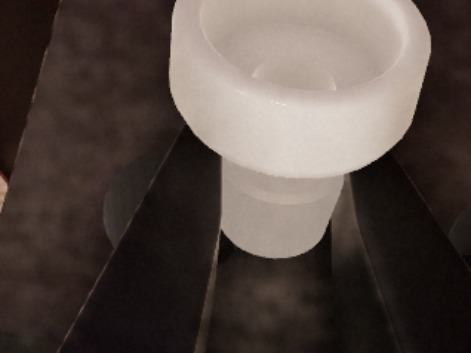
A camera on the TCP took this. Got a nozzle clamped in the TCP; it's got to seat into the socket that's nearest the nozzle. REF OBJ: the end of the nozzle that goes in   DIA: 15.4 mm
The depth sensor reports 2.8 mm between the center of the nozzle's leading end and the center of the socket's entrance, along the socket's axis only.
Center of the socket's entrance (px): (176, 210)
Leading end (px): (271, 220)
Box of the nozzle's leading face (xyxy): [217, 180, 326, 262]
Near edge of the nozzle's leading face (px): (269, 262)
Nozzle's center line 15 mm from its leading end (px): (287, 122)
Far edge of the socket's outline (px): (185, 148)
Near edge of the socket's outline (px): (167, 277)
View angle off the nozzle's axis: 42 deg
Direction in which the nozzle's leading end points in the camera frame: [-0.14, 0.72, 0.68]
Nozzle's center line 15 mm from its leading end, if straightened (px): (285, 153)
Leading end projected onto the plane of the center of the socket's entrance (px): (269, 231)
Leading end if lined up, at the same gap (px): (176, 199)
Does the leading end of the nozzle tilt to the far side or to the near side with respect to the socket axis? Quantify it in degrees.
16 deg to the near side
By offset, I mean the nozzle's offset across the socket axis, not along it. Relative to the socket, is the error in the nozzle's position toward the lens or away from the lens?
Toward the lens
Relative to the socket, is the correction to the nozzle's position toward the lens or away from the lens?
Away from the lens
